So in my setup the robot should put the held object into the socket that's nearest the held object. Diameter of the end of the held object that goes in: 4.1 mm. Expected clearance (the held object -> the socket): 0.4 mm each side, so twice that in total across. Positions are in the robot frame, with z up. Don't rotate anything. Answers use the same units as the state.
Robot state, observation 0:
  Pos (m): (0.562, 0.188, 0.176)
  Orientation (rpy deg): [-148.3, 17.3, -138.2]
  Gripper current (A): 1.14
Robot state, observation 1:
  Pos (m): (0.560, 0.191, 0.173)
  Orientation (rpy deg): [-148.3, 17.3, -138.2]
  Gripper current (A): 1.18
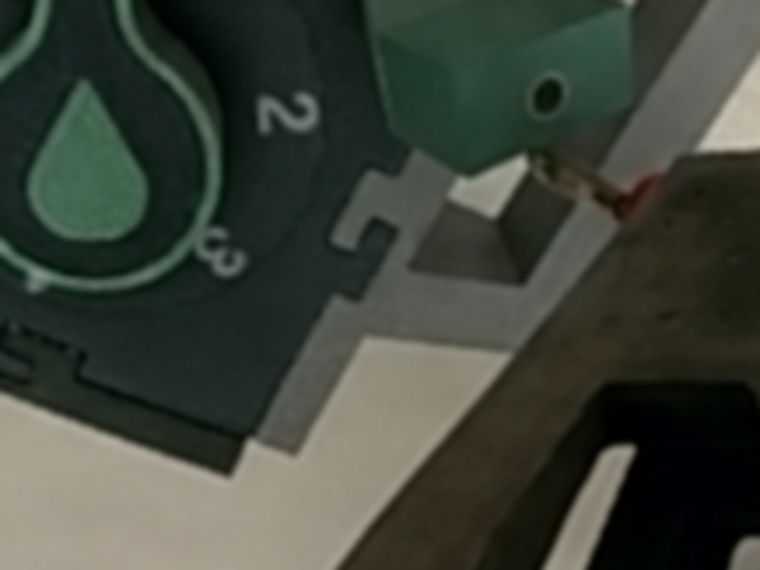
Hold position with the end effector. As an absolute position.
(0.560, 0.191, 0.173)
